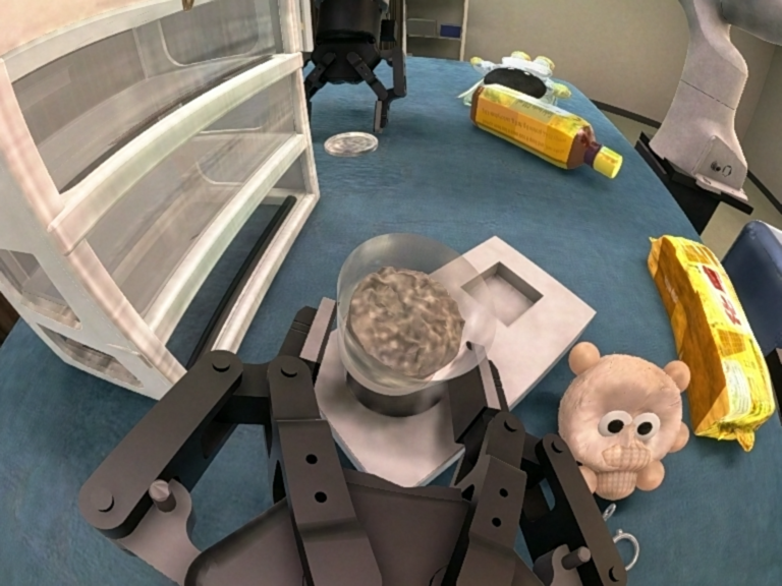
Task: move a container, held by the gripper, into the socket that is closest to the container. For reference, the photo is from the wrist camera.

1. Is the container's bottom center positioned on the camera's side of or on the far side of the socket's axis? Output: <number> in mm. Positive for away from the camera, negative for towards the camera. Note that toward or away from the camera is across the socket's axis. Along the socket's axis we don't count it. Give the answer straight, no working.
4
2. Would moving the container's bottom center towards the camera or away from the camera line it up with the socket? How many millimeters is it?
4 mm towards
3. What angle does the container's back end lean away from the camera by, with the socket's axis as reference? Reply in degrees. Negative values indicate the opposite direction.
-8
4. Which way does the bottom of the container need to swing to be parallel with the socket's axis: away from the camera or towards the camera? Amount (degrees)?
8° towards
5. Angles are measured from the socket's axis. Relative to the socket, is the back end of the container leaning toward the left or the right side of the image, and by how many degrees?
Toward the right side, 16 degrees
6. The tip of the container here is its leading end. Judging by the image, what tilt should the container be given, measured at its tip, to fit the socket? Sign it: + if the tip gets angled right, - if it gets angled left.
16°
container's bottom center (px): x=390, y=344
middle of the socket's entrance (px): x=398, y=366
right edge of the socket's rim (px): x=452, y=367
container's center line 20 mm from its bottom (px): x=404, y=324
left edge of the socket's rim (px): x=344, y=364
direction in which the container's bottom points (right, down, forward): [-0.28, 0.52, 0.80]
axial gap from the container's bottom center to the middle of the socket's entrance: 13 mm
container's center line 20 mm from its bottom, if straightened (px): x=390, y=317
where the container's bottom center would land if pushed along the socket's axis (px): x=389, y=359
